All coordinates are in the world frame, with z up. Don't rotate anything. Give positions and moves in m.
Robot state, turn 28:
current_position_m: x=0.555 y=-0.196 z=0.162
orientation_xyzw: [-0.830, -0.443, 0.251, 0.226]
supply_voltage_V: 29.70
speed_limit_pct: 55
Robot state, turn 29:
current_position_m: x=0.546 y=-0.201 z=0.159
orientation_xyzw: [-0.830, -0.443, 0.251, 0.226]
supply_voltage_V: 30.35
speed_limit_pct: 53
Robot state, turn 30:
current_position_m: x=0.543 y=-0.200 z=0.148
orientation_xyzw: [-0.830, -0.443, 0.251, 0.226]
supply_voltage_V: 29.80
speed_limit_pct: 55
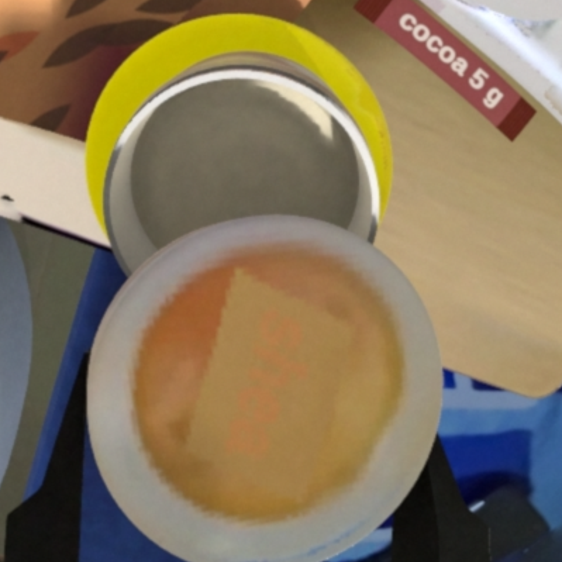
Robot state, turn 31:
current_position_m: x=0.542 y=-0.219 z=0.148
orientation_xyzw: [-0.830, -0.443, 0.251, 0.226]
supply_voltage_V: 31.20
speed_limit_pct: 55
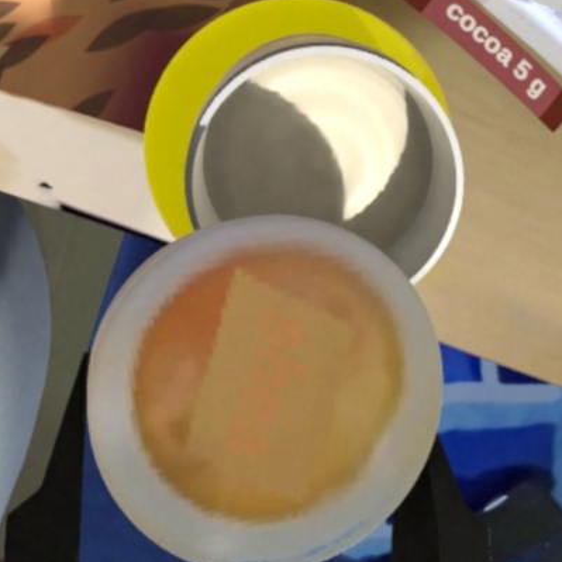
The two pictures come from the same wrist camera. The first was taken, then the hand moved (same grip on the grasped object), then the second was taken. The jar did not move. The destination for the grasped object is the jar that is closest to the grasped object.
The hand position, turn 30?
x=0.543 y=-0.200 z=0.148
